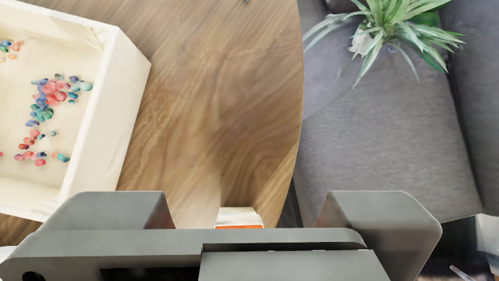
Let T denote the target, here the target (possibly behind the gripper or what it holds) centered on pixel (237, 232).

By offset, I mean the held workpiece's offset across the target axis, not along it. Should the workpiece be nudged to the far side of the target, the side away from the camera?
Yes

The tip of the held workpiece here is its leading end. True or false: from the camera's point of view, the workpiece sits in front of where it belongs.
True
